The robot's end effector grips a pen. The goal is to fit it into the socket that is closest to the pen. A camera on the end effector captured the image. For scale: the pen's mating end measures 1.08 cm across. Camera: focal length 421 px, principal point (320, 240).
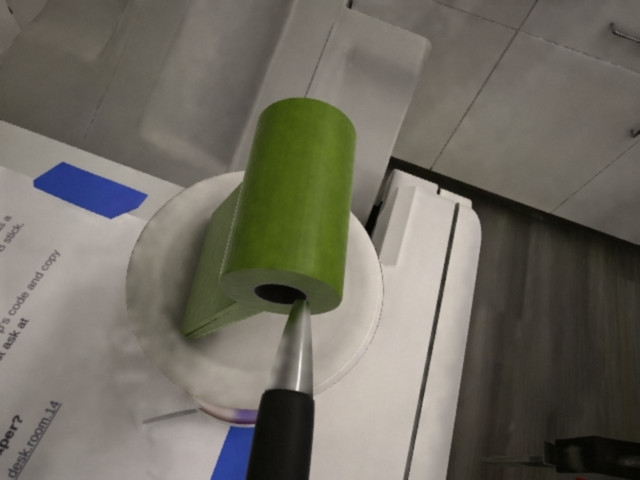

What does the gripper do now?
Swing the pen's tail end 4.2° farther from the camera, pivoting on its leading end. Move the pen 5 mm left and 5 mm farther from the camera. Then slide it straight in.
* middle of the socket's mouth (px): (280, 294)
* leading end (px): (301, 302)
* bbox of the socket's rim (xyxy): [254, 284, 306, 304]
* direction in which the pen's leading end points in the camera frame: [0.10, -0.83, 0.54]
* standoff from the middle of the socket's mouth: 3 mm
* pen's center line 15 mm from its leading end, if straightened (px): (291, 375)
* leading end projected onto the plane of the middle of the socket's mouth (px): (303, 290)
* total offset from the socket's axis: 7 mm
